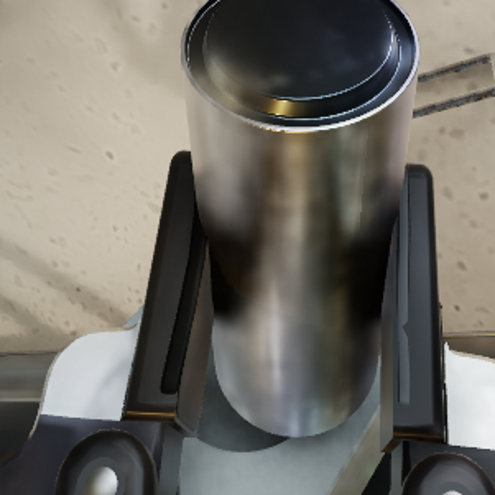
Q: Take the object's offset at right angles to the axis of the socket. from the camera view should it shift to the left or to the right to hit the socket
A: to the left
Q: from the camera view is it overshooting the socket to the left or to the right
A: to the right
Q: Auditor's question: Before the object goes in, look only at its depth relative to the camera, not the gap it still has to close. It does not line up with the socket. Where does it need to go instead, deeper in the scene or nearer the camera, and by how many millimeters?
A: Deeper in the scene, 0.8 mm
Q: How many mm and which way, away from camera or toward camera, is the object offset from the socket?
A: 0.8 mm toward the camera.
